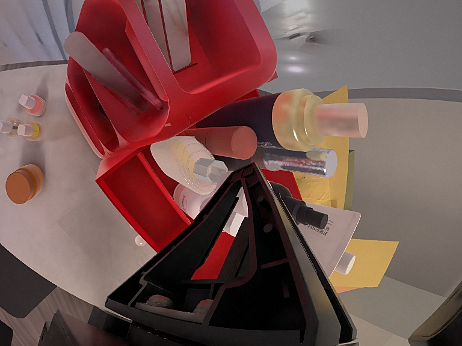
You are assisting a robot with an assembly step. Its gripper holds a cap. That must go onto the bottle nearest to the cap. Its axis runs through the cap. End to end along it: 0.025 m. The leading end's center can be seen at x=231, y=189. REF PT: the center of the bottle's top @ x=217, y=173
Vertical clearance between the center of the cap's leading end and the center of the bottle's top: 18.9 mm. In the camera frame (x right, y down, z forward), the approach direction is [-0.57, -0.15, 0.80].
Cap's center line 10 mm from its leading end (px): x=242, y=192
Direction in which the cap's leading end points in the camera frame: [-0.55, -0.11, 0.83]
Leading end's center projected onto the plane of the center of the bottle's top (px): x=214, y=182
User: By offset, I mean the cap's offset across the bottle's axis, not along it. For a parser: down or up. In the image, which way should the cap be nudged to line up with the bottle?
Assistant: up
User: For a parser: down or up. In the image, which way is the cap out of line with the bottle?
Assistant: down
